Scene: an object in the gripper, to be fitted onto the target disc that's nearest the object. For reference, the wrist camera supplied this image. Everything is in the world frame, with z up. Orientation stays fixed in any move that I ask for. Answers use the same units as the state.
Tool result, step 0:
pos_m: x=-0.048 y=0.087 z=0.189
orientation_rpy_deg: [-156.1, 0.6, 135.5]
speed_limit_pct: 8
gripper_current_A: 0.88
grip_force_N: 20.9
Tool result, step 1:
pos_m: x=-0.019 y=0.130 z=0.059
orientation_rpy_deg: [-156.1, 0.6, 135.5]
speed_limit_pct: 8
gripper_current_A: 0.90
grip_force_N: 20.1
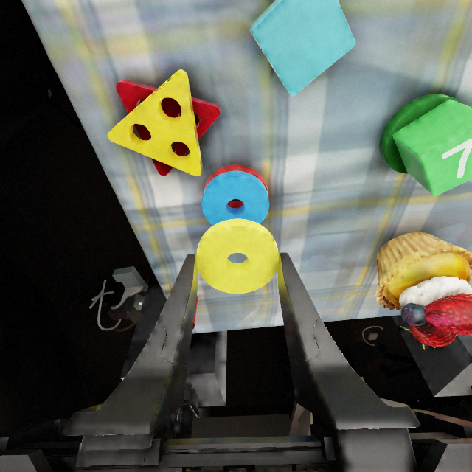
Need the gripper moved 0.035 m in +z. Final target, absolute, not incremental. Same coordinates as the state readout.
x=-0.019 y=0.130 z=0.094

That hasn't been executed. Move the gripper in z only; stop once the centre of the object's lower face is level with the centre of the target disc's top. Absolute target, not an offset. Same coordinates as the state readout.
x=-0.019 y=0.130 z=0.021
